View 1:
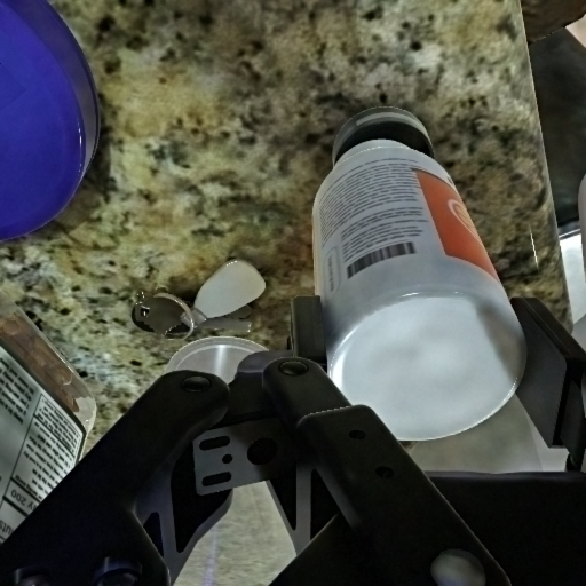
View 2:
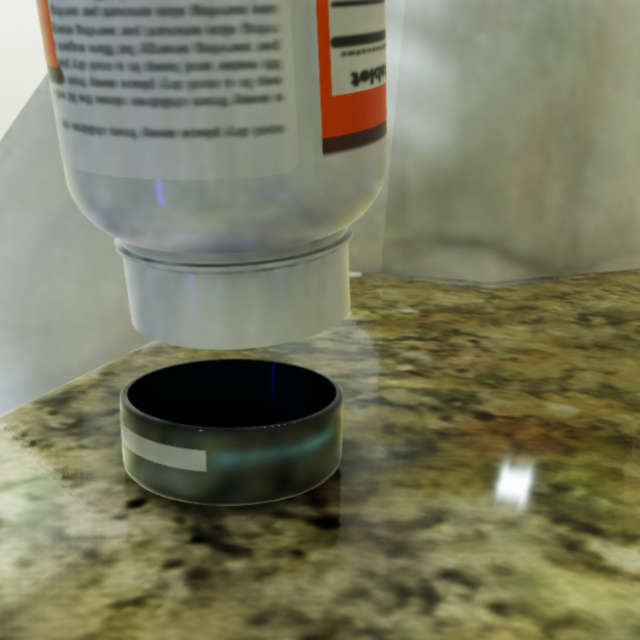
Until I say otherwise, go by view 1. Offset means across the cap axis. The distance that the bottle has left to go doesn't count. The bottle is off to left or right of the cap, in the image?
Left

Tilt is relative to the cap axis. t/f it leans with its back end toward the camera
true

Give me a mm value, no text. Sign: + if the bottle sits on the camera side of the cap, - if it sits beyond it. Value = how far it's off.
3.1

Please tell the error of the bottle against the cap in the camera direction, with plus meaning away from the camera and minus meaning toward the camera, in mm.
-3.1 mm
